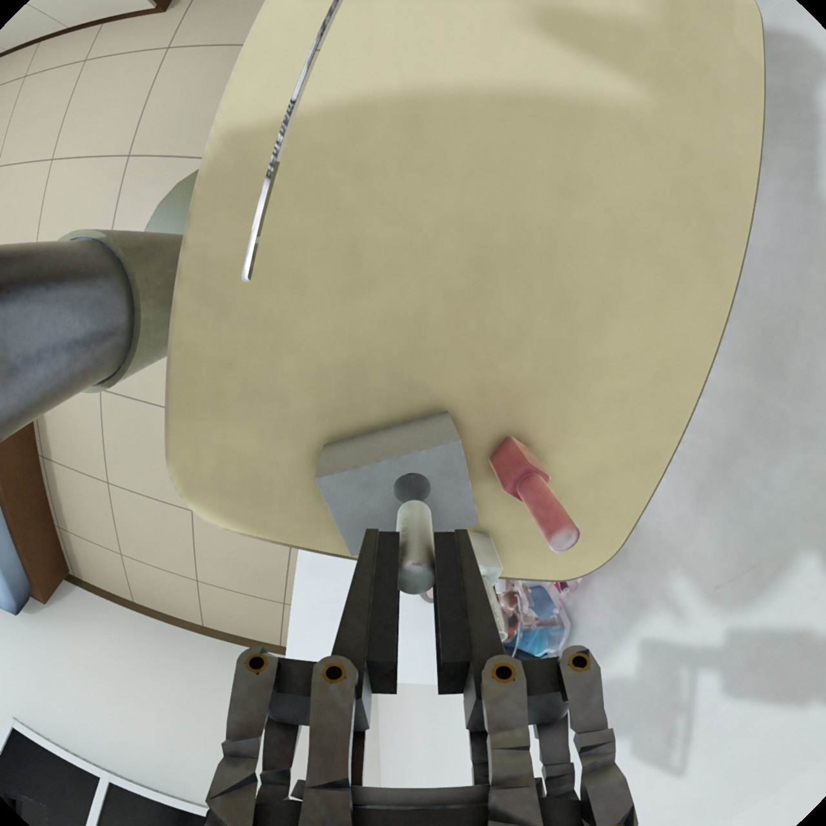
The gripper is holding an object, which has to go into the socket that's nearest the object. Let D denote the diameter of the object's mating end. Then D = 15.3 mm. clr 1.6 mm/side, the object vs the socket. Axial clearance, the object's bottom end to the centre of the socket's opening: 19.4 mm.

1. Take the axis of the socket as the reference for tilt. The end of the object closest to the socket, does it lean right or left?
It leans right.

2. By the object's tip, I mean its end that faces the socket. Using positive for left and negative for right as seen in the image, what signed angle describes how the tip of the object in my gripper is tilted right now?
-3°

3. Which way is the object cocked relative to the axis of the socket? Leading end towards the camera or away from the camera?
Away
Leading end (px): [414, 513]
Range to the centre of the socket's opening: 19.1 cm
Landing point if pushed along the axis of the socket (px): [411, 490]
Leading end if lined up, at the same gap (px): [415, 512]
